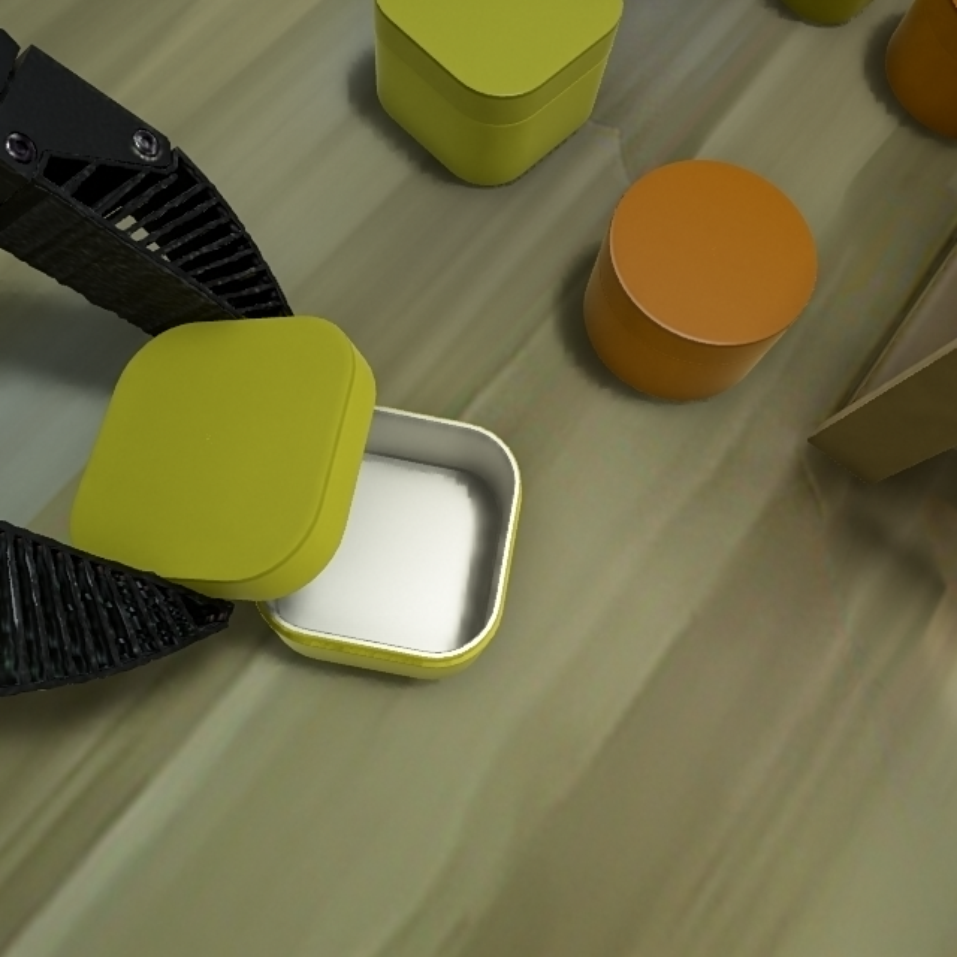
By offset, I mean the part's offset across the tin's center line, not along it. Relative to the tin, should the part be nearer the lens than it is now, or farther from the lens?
Nearer

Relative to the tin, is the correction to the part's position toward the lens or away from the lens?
Toward the lens

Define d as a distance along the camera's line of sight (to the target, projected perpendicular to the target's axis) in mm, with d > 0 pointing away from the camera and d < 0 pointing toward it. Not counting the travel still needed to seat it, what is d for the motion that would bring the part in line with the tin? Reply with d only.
-15.9

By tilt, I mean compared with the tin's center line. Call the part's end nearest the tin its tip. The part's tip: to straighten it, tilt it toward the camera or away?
Away, by 16°.

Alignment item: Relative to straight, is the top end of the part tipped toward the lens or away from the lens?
The top end is tipped 16° away from the lens.

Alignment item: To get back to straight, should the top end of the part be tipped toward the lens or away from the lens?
The top end should be tipped 16° toward the lens.

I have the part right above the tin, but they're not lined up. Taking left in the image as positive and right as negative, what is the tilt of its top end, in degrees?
20°

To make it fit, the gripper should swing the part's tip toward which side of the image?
Left

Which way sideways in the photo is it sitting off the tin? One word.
left
